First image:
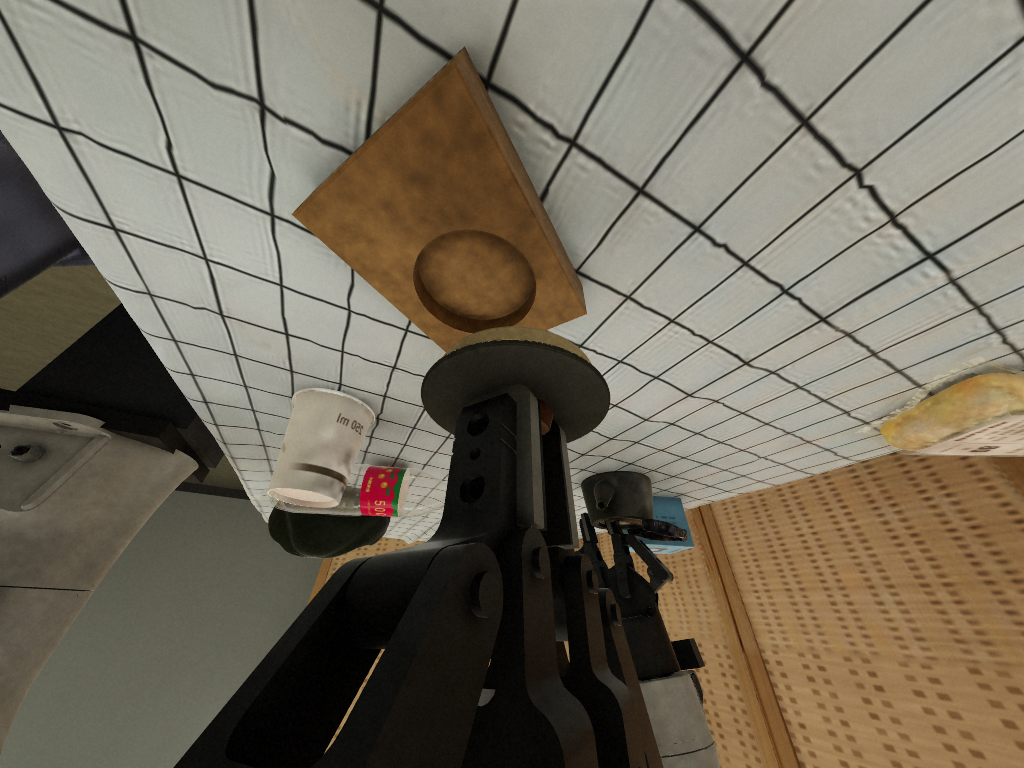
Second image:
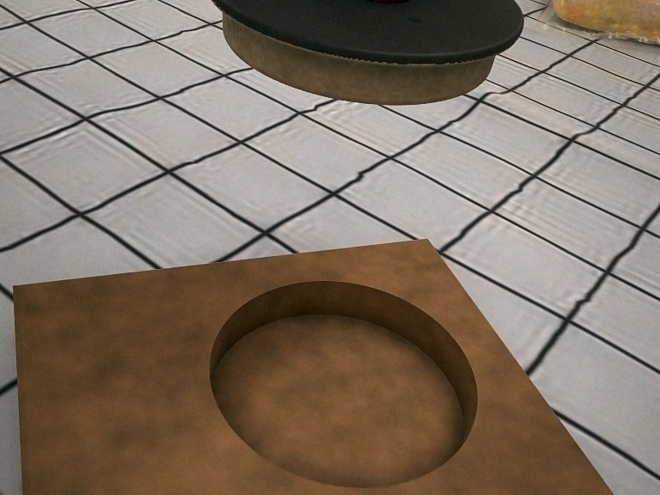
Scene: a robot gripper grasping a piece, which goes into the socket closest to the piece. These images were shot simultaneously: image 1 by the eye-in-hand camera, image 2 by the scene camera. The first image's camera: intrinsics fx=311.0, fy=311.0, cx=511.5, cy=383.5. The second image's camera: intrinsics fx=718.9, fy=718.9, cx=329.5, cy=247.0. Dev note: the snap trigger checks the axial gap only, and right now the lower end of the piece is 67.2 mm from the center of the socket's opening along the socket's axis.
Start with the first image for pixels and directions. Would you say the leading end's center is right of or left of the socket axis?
Right
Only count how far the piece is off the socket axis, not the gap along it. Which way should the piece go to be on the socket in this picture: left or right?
left
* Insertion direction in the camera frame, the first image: [0.03, -0.80, 0.59]
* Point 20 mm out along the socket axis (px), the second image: (360, 305)
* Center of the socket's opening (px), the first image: (475, 289)
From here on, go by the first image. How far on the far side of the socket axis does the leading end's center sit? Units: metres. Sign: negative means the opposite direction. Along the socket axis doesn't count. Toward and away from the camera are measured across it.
-0.0150
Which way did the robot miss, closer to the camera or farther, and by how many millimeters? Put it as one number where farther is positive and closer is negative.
-15.0 mm
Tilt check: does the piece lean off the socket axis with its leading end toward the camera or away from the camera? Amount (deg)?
1° away
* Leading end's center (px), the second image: (357, 43)
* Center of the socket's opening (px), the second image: (345, 369)
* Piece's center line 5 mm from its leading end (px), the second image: (361, 19)
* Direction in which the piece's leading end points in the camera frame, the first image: [0.05, -0.79, 0.61]
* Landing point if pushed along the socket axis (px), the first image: (519, 269)
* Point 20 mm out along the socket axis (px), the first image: (471, 316)
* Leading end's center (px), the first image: (515, 382)
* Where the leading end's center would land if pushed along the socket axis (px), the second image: (312, 295)
